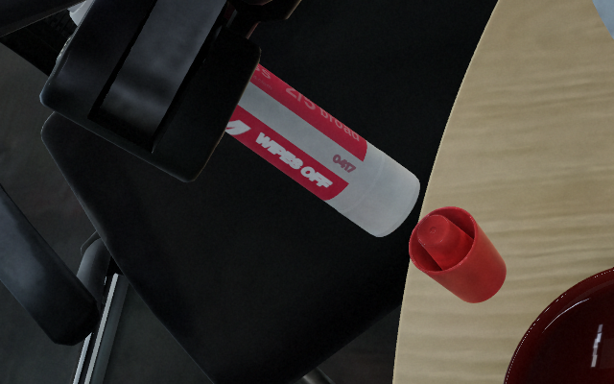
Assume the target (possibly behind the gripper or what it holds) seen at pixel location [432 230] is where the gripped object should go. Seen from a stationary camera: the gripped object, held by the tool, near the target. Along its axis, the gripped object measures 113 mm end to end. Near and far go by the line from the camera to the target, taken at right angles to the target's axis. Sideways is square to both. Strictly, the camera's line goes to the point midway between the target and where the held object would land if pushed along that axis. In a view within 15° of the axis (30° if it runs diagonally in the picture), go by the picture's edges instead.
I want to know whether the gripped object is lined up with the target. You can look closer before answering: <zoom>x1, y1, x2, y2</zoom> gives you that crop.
<zoom>300, 90, 520, 310</zoom>
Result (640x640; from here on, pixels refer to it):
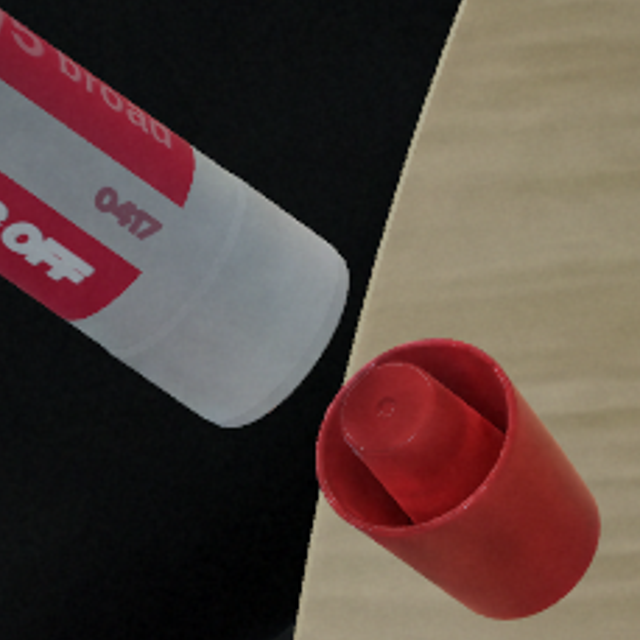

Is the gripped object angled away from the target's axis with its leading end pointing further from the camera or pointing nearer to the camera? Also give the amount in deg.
25° nearer

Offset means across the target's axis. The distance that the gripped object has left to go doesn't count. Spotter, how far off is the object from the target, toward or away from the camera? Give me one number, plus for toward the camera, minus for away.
-8.3 mm

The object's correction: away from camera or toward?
Toward the camera.

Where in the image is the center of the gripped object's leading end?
[279, 340]

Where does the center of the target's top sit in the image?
[384, 407]

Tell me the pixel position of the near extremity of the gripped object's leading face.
[309, 376]

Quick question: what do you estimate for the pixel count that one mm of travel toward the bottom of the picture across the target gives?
11.9

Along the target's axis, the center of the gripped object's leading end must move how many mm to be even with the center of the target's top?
6.2 mm

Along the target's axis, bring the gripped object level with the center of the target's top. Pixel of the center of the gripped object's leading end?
[313, 371]

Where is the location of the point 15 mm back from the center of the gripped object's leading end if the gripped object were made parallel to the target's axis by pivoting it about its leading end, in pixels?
[192, 259]
